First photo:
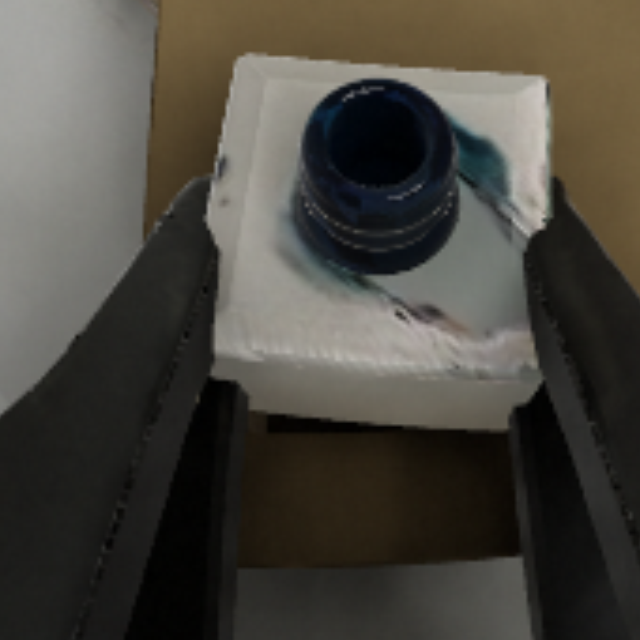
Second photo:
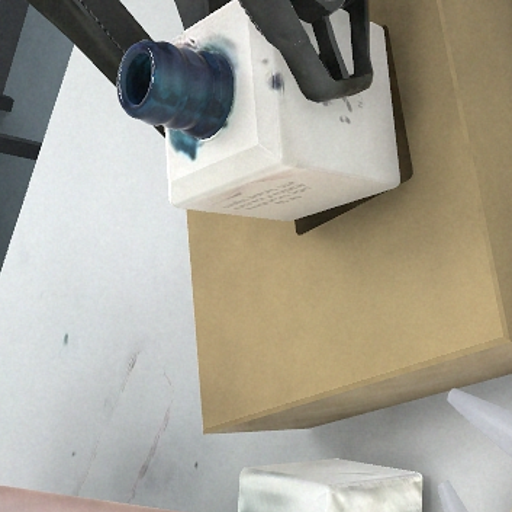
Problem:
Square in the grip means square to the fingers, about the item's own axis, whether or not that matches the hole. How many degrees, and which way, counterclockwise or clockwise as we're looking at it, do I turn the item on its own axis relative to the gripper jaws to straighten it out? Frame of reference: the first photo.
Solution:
6 degrees counterclockwise
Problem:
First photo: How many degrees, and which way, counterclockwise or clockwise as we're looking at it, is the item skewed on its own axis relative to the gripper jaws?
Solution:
6 degrees clockwise
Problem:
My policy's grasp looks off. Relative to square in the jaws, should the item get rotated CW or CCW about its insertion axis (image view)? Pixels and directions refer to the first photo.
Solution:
CCW
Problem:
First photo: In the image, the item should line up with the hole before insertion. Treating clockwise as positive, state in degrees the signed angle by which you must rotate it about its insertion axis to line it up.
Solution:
-8°
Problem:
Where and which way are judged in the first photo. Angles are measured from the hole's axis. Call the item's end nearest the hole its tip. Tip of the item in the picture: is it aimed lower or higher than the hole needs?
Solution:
lower
